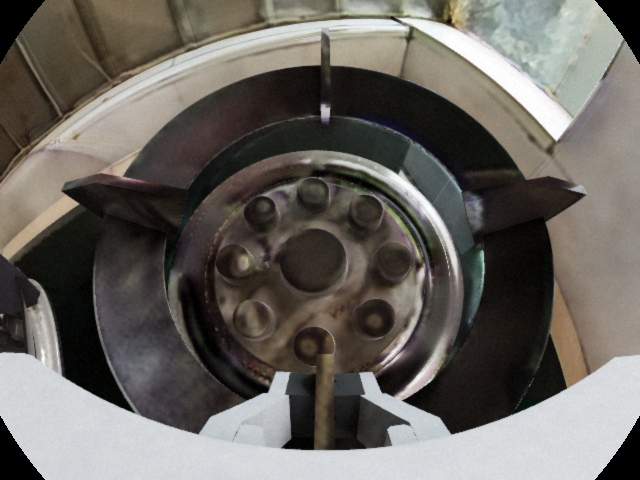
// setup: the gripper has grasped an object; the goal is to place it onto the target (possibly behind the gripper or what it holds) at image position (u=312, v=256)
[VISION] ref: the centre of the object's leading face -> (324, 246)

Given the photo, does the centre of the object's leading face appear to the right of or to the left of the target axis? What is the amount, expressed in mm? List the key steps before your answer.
Lower end at (324, 246), target at (312, 256)
Gap along the axis ≈ 10.1 mm
Pushed straight on, it lands at (324, 253)
Its miss has a component of 11.8 px right
Scale that way ≈ 1.65 px/mm
Offset = 11.8 / 1.65 = 7.2 mm
Answer: Right, 7.2 mm
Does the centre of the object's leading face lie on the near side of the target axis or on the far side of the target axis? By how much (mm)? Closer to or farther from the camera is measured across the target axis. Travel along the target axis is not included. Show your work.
Lower end at (324, 246), target at (312, 256)
Gap along the axis ≈ 10.1 mm
Pushed straight on, it lands at (324, 253)
Its miss has a component of 3.6 px to the far side
Scale that way ≈ 1.53 px/mm
Offset = 3.6 / 1.53 = 2.4 mm
Answer: Far side, 2.4 mm
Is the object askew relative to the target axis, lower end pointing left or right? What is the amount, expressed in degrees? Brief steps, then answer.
Lower end at (324, 246)
50 mm back along its center line: (325, 197)
If it were straight, that would be at (326, 197)
The difference has a component of 1.0 px left
At about 2.53 px/mm, that's 1.0 / 2.53 = 0.4 mm
Its rear end leans asin(0.4 / 50) = 0° that way
Answer: 0°
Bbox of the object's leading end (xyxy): [155, 118, 492, 450]
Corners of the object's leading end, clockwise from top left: (155, 244), (324, 118), (492, 246), (322, 450)
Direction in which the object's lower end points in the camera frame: [0.01, 0.41, 0.91]
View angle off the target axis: 21°
